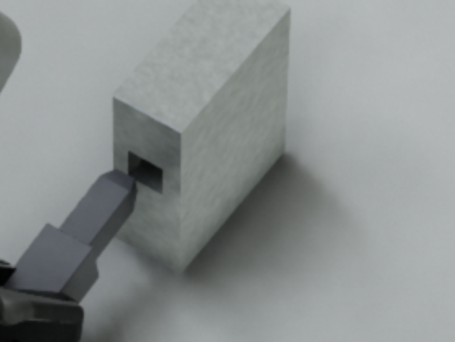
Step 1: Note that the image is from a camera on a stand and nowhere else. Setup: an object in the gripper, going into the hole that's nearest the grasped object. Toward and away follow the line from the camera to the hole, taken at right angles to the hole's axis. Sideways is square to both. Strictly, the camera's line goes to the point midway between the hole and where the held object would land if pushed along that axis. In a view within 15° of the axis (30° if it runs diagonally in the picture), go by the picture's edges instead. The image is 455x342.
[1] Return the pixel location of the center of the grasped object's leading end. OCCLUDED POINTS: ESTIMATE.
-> (127, 179)

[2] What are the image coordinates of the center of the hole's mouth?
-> (145, 172)

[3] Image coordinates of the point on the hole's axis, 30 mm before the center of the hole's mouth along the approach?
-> (62, 267)

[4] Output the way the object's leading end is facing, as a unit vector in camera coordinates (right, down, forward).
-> [0.55, -0.72, 0.42]

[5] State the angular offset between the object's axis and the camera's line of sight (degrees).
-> 67.0

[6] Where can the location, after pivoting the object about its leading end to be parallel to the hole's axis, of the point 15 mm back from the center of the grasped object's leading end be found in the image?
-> (86, 226)

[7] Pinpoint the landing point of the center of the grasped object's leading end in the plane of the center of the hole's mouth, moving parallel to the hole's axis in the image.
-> (131, 173)

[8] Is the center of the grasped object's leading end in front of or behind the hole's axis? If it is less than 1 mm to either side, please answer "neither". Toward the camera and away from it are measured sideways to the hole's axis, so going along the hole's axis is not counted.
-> Behind

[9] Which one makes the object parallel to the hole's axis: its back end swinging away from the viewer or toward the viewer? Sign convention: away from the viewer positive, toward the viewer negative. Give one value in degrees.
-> -6.8

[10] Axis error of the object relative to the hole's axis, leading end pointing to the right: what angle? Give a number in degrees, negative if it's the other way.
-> -3.5

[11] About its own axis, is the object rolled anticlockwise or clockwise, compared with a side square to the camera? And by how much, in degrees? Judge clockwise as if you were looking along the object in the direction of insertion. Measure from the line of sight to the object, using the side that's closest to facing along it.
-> 23.3° anticlockwise
